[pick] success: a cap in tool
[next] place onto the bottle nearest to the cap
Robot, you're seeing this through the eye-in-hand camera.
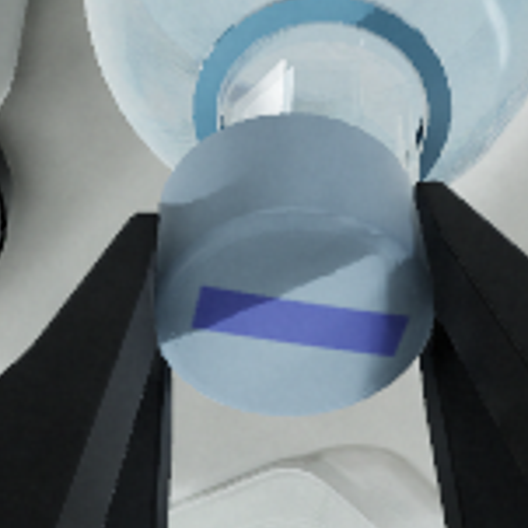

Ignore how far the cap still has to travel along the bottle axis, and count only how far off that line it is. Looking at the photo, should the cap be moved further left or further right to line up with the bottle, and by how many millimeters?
Further right, 4 mm
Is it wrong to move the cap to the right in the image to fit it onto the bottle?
No
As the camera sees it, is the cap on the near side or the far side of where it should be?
the far side
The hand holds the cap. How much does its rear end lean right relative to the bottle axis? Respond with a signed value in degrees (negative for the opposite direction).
4
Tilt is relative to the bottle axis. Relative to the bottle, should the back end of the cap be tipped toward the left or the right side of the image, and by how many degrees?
Toward the left side, 4 degrees
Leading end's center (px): [287, 223]
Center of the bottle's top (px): [322, 196]
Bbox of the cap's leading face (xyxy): [157, 112, 415, 319]
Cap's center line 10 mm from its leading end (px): [291, 280]
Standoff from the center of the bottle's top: 2 mm
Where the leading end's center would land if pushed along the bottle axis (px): [288, 213]
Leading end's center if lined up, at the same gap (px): [322, 206]
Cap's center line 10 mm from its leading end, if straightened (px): [284, 277]
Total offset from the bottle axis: 4 mm
